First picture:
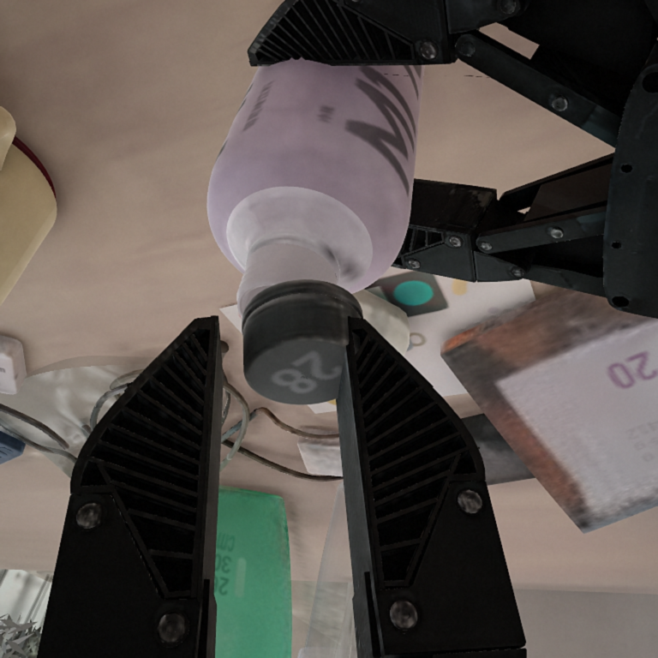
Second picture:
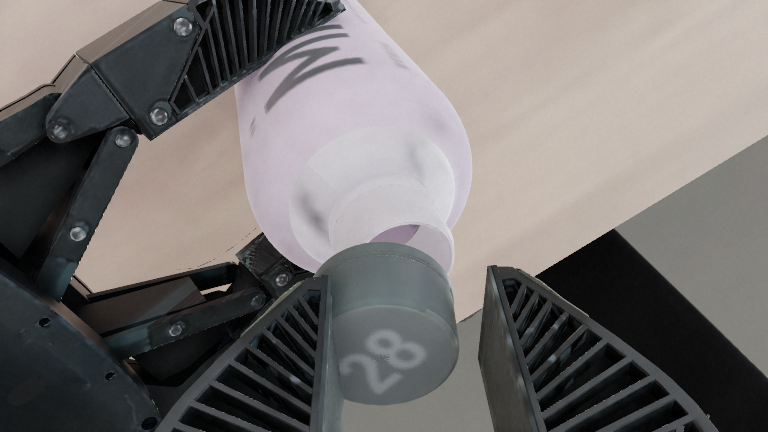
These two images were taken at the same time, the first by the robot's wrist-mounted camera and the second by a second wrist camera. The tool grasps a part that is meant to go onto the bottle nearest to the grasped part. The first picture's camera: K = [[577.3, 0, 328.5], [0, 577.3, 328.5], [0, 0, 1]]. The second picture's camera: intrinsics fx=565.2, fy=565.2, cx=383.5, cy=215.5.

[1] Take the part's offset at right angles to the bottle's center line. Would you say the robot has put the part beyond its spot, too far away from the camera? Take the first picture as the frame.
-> No
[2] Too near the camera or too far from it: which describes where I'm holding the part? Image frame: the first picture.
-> Too near the camera.
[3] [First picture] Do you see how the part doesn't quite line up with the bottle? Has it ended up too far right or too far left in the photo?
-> It's ended up too far right.
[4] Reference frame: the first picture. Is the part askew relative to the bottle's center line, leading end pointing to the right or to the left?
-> Left
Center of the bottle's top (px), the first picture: [281, 313]
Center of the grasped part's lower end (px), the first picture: [302, 319]
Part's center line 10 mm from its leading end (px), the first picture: [304, 350]
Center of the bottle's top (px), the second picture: [402, 266]
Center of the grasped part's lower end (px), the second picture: [380, 297]
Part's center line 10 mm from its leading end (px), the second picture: [381, 331]
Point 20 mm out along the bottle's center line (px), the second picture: [432, 330]
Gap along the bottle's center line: 3.9 mm
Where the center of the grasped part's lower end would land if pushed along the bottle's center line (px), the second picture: [375, 285]
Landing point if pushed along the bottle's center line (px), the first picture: [305, 307]
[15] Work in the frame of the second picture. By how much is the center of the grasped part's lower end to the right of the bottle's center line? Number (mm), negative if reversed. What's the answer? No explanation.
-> -7.0
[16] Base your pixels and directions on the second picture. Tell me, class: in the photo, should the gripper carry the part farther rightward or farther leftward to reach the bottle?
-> It should carry it farther rightward.
